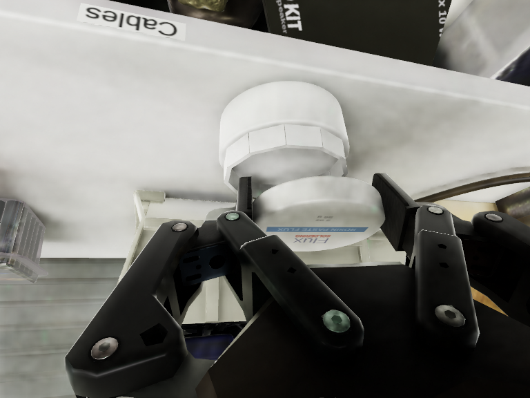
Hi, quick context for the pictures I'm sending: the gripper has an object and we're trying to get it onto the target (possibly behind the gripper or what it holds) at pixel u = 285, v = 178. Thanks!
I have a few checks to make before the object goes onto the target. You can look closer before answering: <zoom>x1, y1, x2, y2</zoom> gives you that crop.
<zoom>160, 20, 440, 300</zoom>
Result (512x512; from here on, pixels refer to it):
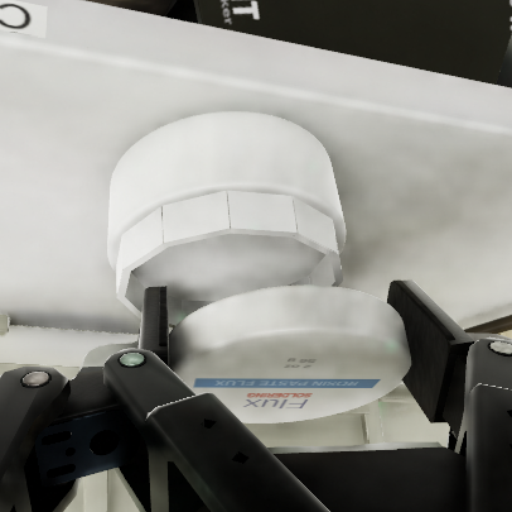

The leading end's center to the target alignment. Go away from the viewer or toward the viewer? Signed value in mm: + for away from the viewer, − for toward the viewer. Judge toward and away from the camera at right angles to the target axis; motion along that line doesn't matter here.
-17.3

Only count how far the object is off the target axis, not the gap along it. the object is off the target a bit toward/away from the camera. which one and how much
away, 17.3 mm

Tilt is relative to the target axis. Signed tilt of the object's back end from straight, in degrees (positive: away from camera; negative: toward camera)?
-5°

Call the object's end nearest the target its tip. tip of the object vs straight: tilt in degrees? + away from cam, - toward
+5°

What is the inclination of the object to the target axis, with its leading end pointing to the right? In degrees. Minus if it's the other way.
0

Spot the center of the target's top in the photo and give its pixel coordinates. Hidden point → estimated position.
(229,289)

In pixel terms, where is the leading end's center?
(280,343)

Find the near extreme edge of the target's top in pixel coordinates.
(218,230)

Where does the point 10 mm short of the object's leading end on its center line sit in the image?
(284,377)

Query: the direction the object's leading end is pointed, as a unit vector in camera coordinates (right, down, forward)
[-0.04, -0.89, 0.46]

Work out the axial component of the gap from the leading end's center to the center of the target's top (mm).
9.6

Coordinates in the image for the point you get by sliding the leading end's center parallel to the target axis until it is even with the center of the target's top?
(276,311)
